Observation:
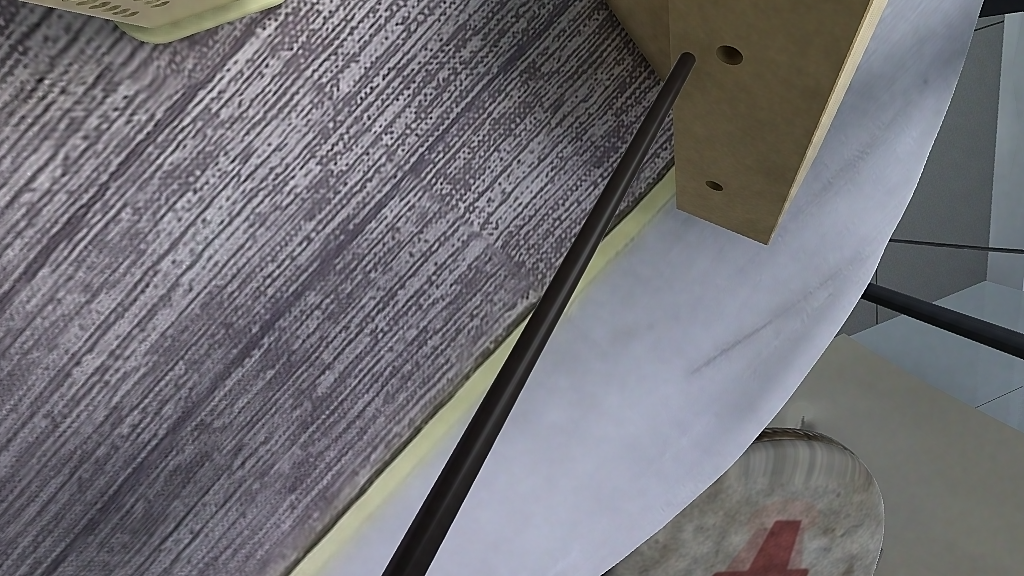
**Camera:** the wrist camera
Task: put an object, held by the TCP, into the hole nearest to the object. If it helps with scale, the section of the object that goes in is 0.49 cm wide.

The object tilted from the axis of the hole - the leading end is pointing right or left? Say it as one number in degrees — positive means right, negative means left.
-1
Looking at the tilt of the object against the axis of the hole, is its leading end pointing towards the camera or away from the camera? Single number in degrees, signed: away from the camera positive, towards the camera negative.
0
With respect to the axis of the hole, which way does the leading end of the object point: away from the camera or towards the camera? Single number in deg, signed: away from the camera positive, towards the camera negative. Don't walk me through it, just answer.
0
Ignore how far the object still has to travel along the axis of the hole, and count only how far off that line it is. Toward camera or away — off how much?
11.6 mm toward the camera.
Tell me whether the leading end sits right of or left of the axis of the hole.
Left
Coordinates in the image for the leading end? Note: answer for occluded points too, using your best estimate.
(689, 56)
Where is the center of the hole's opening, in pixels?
(729, 55)
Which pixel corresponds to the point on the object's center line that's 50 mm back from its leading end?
(577, 259)
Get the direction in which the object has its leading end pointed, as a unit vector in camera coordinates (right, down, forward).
[0.49, -0.87, 0.08]
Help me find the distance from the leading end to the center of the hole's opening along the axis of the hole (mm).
11.8 mm
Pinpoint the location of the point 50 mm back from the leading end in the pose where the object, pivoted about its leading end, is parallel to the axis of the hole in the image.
(575, 258)
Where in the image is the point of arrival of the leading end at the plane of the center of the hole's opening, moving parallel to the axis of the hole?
(715, 10)
